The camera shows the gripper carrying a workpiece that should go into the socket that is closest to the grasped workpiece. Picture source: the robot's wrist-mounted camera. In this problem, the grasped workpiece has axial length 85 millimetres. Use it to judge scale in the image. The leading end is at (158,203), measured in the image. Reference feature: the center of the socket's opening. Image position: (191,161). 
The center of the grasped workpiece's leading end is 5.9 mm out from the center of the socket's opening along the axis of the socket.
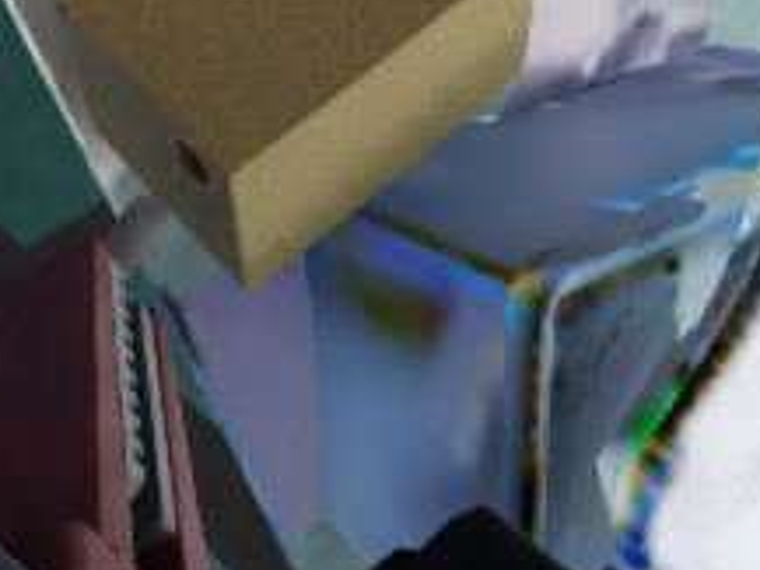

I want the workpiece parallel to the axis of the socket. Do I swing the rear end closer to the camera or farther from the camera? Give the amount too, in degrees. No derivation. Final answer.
7 degrees farther
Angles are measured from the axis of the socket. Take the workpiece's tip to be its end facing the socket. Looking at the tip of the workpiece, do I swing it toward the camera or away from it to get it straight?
Toward
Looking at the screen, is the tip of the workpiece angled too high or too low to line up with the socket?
Too high
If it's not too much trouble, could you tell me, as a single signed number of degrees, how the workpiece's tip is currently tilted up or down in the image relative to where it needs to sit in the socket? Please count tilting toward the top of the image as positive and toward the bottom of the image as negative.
+15°
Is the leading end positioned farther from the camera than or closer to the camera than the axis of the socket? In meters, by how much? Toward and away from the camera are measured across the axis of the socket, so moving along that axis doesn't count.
0.0071 m farther
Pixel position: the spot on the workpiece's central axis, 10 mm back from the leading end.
(117,254)
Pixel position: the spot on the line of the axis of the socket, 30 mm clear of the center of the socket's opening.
(20,284)
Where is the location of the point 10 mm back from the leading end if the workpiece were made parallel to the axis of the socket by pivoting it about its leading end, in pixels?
(103,242)
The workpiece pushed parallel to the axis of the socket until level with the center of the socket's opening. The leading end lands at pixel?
(189,180)
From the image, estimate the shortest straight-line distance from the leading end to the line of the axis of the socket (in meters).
0.0074
